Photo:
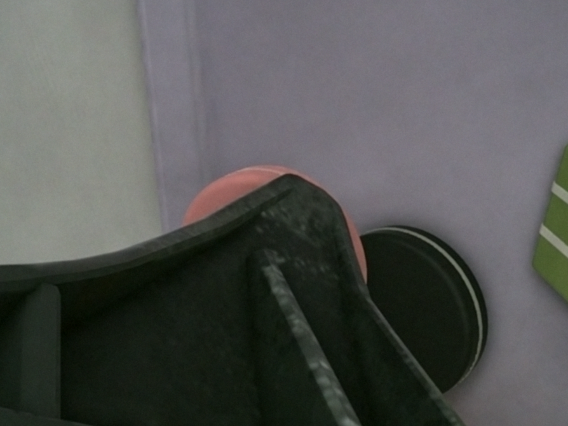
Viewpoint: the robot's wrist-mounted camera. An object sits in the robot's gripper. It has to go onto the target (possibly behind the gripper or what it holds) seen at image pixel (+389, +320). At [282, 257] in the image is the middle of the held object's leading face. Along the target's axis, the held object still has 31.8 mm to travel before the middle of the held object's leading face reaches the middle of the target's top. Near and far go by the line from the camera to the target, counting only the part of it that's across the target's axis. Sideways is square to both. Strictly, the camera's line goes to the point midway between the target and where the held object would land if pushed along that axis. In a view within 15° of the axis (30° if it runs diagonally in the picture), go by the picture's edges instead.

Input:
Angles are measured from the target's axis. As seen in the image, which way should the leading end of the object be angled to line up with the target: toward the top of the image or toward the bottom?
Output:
bottom

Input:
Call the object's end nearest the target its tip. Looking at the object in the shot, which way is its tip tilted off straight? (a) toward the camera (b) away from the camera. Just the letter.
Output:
b

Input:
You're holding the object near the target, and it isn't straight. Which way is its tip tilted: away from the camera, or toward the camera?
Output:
away
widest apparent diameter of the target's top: 178 px
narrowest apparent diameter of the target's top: 133 px
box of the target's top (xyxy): [319, 237, 468, 402]
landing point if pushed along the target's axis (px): [362, 222]
